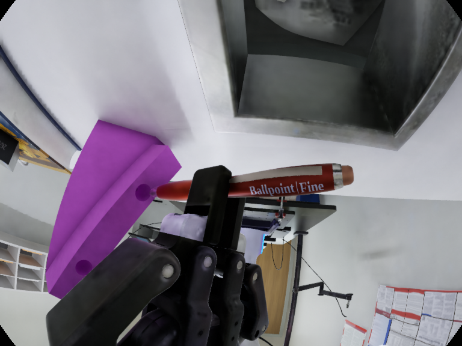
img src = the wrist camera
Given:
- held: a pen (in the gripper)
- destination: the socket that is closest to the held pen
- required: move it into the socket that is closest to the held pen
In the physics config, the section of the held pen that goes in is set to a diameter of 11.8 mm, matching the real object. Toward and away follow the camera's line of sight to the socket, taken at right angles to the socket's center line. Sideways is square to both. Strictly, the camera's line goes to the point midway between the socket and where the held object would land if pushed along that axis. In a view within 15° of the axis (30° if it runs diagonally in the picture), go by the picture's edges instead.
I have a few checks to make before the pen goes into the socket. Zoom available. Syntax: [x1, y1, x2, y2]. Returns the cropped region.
[120, 150, 220, 250]
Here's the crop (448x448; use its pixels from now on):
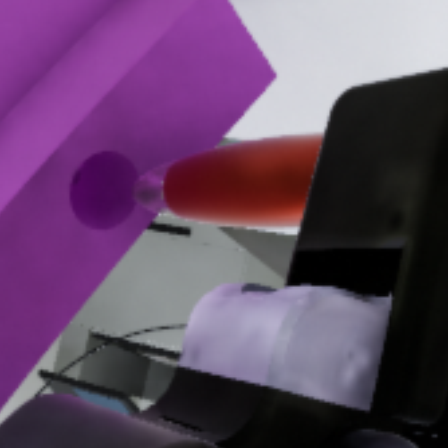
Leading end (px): [139, 191]
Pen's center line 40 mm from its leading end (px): [286, 182]
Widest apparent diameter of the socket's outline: 80 px
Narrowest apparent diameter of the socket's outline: 67 px
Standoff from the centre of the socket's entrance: 1.7 mm
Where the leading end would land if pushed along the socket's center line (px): [135, 189]
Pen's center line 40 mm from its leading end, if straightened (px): [278, 256]
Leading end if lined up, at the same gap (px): [109, 193]
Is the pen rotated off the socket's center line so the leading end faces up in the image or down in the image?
Down
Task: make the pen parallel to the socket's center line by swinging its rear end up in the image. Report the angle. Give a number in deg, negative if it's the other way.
-14
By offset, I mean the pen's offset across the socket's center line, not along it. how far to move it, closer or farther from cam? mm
closer, 5.6 mm
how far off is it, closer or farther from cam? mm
farther, 5.6 mm
